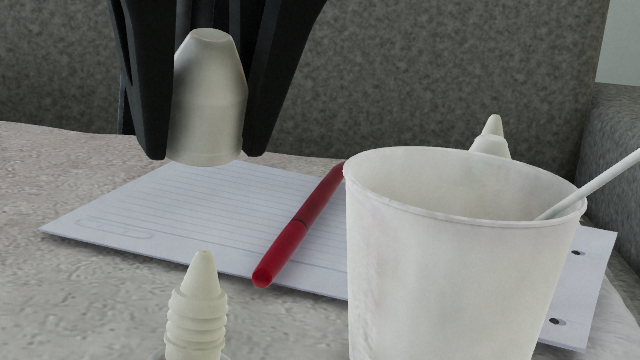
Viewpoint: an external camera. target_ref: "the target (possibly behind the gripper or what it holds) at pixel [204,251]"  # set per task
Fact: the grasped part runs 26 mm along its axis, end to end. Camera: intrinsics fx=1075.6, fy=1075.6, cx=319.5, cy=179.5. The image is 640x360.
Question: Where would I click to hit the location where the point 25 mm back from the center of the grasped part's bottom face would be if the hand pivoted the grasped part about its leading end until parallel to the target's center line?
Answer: (206, 30)

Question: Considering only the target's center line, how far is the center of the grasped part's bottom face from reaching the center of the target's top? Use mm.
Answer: 24.8 mm

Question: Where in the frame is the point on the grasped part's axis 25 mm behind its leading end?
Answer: (210, 38)

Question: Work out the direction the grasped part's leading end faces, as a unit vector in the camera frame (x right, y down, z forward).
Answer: [-0.17, 0.86, 0.49]

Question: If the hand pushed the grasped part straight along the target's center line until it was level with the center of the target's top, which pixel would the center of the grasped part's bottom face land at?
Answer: (188, 251)

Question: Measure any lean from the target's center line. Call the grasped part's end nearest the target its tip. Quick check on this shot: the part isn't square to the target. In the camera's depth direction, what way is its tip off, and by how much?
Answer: Away from the camera, 12.7°

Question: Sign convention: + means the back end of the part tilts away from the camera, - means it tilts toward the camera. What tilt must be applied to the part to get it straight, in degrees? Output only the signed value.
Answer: +12.7

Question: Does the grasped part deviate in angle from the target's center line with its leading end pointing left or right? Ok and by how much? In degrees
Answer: Left, 2.7°

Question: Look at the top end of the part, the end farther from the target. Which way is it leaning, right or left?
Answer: Right

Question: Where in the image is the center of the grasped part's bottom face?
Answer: (196, 145)

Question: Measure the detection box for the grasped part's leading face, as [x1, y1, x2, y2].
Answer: [151, 123, 241, 167]

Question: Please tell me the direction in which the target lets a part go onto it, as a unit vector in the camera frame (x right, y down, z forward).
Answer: [-0.11, 0.95, 0.29]
